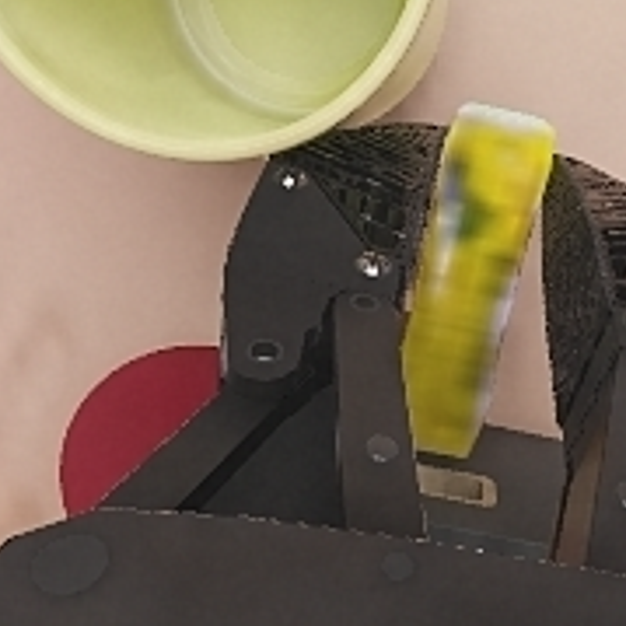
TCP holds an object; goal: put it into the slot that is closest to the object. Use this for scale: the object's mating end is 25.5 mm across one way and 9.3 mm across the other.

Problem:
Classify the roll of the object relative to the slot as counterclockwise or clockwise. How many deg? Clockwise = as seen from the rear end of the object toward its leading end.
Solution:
Counterclockwise, 0.7°
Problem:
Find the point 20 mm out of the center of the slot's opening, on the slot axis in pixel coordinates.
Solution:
[444, 407]
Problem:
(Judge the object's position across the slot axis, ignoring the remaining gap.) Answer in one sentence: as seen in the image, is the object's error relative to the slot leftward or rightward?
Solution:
Its error is leftward.
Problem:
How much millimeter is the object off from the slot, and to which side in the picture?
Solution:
1.7 mm to the left
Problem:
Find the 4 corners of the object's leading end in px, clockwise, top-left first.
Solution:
[390, 426], [469, 440], [468, 461], [386, 447]
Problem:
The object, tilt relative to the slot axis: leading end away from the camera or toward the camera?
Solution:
Away
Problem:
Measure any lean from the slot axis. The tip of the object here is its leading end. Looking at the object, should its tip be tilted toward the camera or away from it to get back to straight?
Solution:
toward
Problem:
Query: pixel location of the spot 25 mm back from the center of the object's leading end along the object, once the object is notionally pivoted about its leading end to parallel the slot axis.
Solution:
[449, 357]
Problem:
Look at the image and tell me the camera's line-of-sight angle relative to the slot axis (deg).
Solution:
63.6°
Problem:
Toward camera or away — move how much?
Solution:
14.0 mm toward the camera.
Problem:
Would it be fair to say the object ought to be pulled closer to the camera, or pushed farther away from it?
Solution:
pulled
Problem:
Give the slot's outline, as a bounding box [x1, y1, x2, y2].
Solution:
[368, 457, 483, 502]
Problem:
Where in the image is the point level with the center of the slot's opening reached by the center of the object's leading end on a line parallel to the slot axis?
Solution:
[426, 455]
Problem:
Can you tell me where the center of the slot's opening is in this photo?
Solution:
[427, 479]
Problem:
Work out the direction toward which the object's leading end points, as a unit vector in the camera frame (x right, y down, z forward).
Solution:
[-0.22, 0.85, 0.47]
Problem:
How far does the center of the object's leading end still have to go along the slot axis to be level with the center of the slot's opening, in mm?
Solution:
3.4 mm
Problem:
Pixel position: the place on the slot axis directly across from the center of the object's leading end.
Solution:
[430, 467]
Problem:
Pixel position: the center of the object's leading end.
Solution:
[429, 443]
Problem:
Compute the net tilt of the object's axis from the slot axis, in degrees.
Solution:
15.2°
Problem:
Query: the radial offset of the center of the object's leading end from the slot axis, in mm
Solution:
14.1 mm
